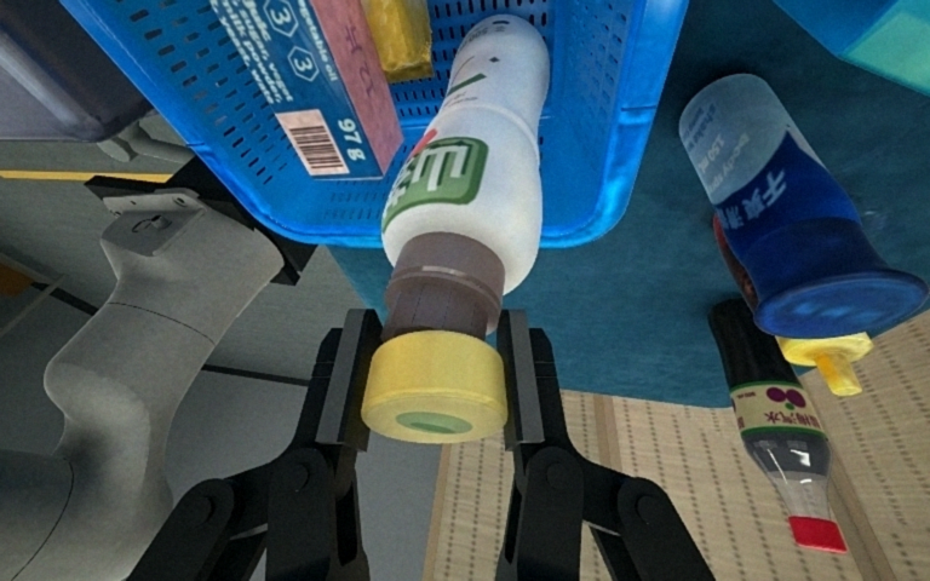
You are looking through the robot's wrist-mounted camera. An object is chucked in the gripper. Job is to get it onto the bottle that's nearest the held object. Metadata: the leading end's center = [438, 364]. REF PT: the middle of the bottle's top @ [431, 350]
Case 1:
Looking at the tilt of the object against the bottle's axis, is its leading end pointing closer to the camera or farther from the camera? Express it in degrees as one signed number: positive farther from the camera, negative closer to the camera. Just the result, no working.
8
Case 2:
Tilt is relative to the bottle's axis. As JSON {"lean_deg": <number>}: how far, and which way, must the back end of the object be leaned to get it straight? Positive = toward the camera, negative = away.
{"lean_deg": -8}
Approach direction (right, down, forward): [0.17, -0.81, 0.56]
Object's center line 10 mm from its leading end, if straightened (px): [430, 396]
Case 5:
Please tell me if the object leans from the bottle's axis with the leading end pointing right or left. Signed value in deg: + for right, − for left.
-9
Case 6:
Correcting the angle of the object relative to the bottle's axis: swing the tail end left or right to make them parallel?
Left
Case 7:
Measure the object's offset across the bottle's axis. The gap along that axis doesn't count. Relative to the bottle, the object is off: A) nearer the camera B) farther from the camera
A
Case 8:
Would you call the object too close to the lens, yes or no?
Yes
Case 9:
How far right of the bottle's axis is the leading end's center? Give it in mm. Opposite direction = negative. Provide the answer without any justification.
3
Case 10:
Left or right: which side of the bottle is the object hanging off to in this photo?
right
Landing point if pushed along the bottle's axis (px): [442, 348]
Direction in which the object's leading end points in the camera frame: [-0.01, -0.76, 0.65]
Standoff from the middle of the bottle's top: 5 mm
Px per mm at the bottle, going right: 3.0
